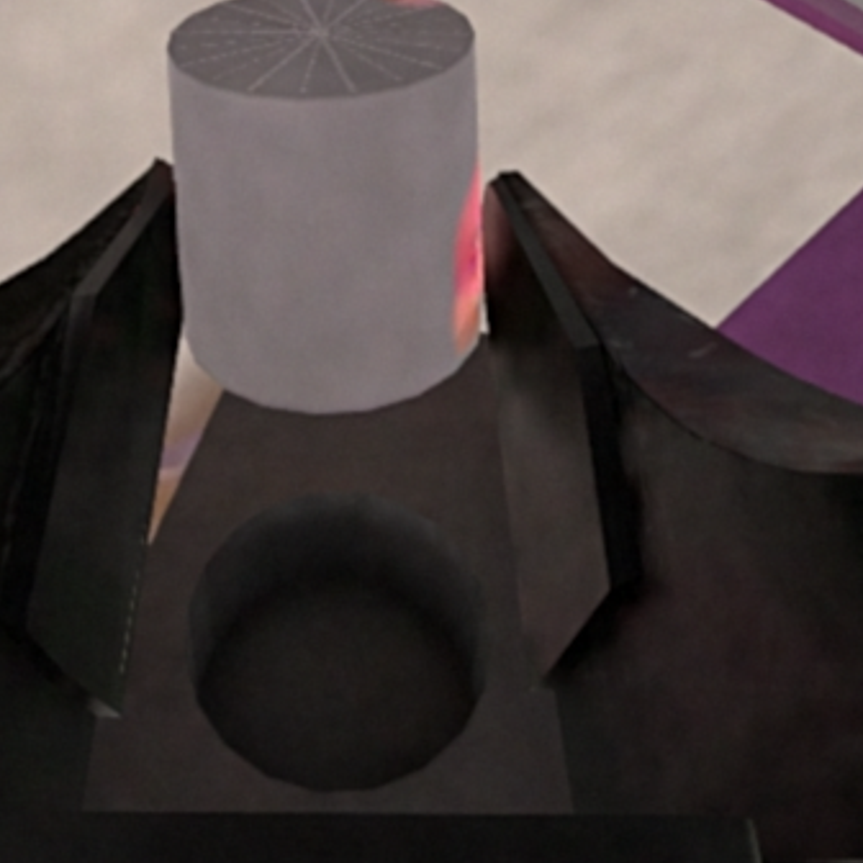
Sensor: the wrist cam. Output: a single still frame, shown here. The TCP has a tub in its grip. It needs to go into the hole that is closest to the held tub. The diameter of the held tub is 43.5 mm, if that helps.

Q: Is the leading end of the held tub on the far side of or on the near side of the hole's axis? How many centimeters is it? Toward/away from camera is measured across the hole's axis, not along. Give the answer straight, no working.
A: far side, 1.60 cm
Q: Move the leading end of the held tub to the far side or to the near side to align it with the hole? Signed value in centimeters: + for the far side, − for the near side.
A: -1.60
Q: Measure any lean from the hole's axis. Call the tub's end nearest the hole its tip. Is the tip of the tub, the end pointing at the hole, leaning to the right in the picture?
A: Yes
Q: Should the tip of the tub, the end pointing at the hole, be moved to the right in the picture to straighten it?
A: No
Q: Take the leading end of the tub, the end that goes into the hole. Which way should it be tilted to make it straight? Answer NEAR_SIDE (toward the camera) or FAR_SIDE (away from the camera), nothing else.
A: FAR_SIDE
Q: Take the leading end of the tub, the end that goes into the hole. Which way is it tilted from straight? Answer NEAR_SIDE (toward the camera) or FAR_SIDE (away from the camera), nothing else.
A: NEAR_SIDE
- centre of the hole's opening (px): [339, 623]
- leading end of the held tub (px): [333, 310]
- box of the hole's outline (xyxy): [184, 490, 493, 792]
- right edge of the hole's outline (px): [492, 625]
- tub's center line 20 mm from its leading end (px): [328, 192]
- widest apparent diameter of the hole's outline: 308 px
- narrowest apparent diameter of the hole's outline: 300 px
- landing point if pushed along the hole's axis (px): [329, 534]
